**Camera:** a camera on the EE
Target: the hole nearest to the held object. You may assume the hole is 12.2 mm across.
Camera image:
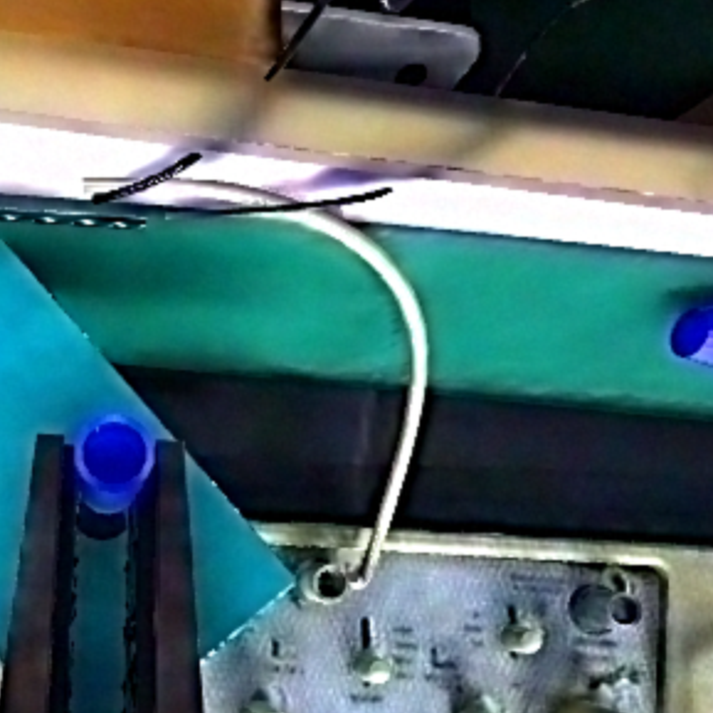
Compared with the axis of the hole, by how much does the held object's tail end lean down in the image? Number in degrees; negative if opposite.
4
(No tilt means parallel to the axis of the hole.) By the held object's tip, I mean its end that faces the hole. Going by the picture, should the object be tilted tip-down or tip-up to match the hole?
tip-down
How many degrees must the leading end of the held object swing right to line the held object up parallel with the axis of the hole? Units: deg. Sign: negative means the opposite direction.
-1
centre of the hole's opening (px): (101, 508)
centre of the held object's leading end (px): (107, 488)
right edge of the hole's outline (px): (134, 508)
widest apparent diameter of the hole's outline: 65 px
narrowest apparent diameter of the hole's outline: 62 px
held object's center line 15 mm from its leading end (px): (111, 470)
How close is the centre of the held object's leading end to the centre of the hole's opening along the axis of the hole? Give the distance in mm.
Hard to tell from nearly end-on: roughly 13 to 29 mm. A side view would help.
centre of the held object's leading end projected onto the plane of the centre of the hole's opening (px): (102, 509)
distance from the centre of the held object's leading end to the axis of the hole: 0.1 mm
